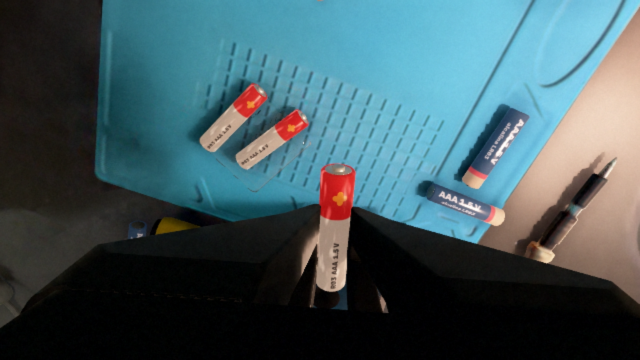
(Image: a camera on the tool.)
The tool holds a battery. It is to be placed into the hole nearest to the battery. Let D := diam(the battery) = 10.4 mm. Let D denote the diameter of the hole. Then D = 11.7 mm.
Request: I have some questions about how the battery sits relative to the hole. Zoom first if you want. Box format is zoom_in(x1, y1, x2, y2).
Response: zoom_in(250, 170, 430, 350)
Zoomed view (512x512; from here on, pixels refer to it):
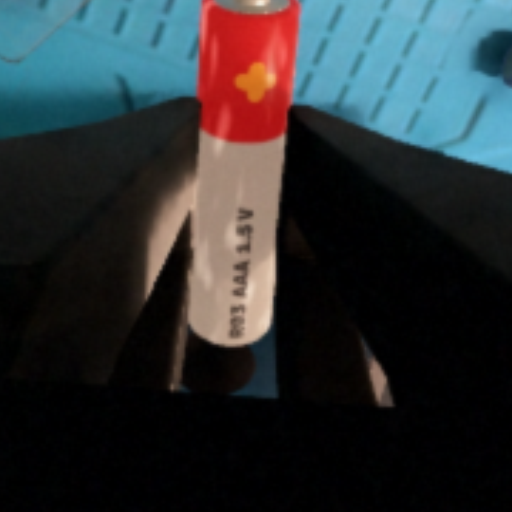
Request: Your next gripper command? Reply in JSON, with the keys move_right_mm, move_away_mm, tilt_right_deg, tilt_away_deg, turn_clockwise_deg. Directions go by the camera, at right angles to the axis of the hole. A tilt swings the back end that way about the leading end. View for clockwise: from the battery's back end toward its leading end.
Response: {"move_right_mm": -1.7, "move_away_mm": 4.7, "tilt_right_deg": 0, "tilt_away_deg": 0, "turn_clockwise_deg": 0}
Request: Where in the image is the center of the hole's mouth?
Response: (212, 361)
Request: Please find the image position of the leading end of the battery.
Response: (228, 318)
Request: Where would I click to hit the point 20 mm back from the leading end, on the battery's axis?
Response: (238, 182)
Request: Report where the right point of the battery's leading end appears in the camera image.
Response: (270, 322)
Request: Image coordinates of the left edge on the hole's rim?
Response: (168, 358)
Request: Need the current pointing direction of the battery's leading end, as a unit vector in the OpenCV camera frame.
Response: [-0.04, 0.91, 0.41]
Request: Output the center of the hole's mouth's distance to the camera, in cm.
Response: 13.0 cm
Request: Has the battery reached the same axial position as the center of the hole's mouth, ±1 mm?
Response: No
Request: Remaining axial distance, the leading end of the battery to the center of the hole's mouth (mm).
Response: 11.8 mm
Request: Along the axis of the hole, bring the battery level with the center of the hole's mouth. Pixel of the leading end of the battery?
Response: (223, 389)
